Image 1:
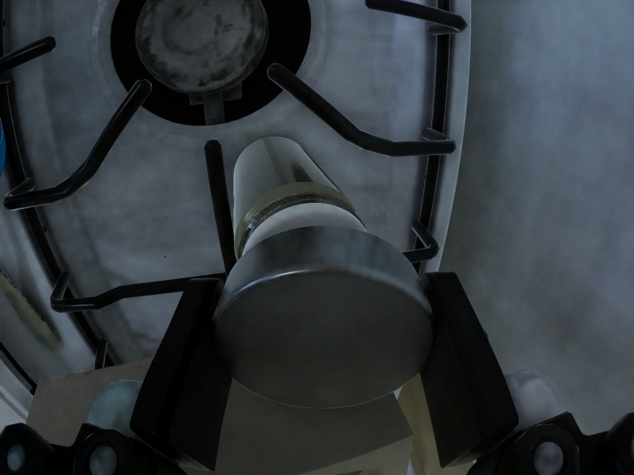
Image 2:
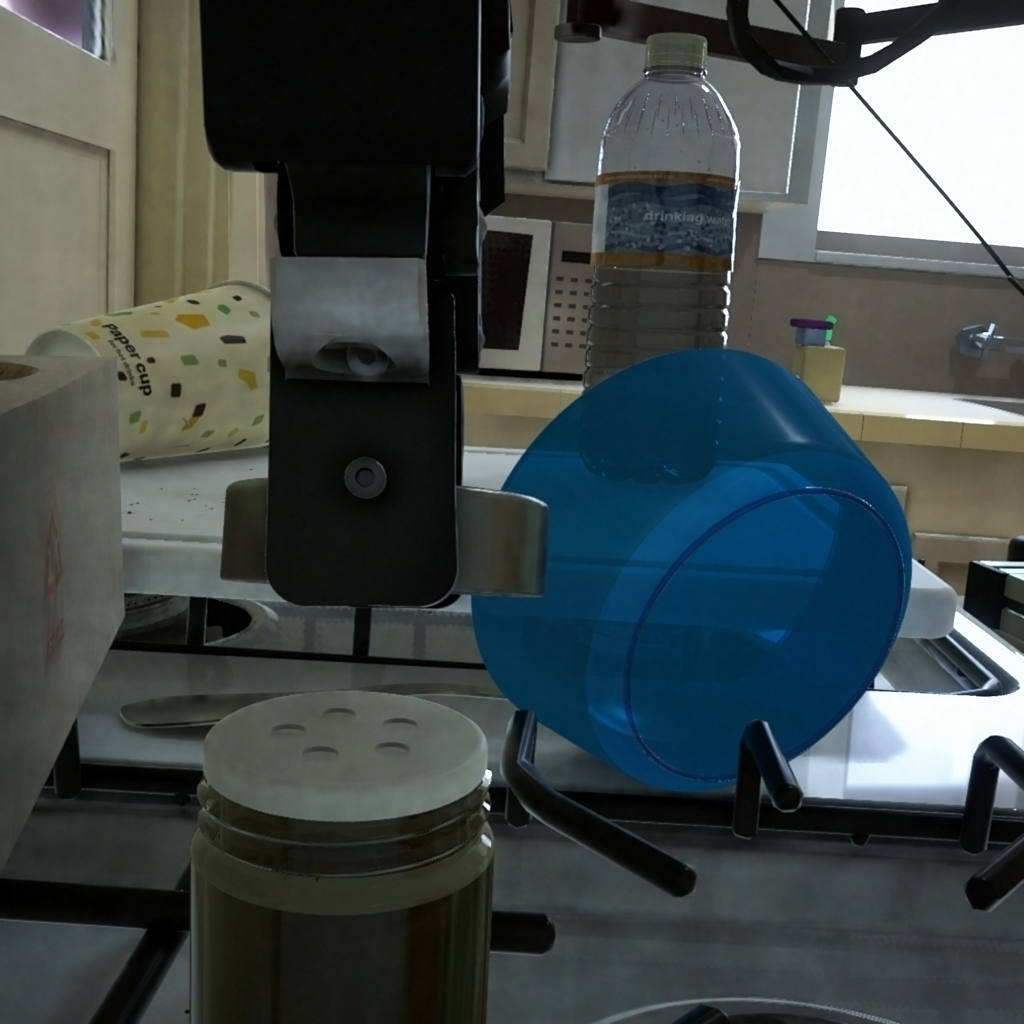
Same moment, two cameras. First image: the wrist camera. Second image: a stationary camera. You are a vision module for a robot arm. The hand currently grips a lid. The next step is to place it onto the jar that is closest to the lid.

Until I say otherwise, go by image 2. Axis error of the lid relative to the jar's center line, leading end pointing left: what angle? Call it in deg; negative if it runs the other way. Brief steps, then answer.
Leading end at (384, 589)
10 mm back along its center line: (388, 517)
If it were straight, that would be at (386, 518)
The difference has a component of 2.2 px right
At about 7.27 px/mm, that's 2.2 / 7.27 = 0.3 mm
Its tail end leans asin(0.3 / 10) = 2° that way, so its leading end points left
Final answer: 2

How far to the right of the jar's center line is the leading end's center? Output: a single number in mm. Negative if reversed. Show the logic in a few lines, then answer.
Leading end at (384, 589), jar at (347, 733)
Gap along the axis ≈ 20.5 mm
Pushed straight on, it lands at (379, 729)
Its miss has a component of 31.9 px right
Scale that way ≈ 7.15 px/mm
Offset = 31.9 / 7.15 = 4.5 mm
Final answer: 4.5

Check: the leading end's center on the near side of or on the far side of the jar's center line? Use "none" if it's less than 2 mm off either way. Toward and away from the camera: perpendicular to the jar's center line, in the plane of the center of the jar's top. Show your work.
Image 2: leading end at (384, 589), jar at (347, 733)
Image 1: leading end at (323, 312), jar at (311, 272)
Let g be the gap along the axis, d the offset away from image 2's camera, and s the offset to the right in image 2
s ≈ 4.5 mm
In image 2 it looks 19.7 mm out along the axis: 0.94 g + 0.35 d = 19.7
In image 1 it looks -0.9 mm across the axis (right is positive): -0.99 d + 0.14 s = -0.9
Solving: g = 20.4 mm, d = 1.5 mm
Final answer: none

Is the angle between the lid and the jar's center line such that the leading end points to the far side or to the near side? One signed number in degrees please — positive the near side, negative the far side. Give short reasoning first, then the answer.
If it were straight, the lid would be seen about 76° from end-on
It's seen about 91° from end-on
Its tail end leans 91 - 76 = 15° to the far side, so its leading end points to the near side
Final answer: 15
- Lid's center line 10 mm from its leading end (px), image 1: (323, 347)
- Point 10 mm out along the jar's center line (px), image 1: (320, 294)
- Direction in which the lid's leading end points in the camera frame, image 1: [0.01, -0.51, 0.86]
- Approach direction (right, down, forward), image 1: [-0.25, -0.49, 0.83]
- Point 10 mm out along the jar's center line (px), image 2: (349, 664)
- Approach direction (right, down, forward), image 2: [-0.05, 0.98, 0.18]
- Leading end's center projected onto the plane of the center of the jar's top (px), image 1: (303, 261)

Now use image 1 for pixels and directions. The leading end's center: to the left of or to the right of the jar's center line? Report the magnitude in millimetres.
0.9 mm left
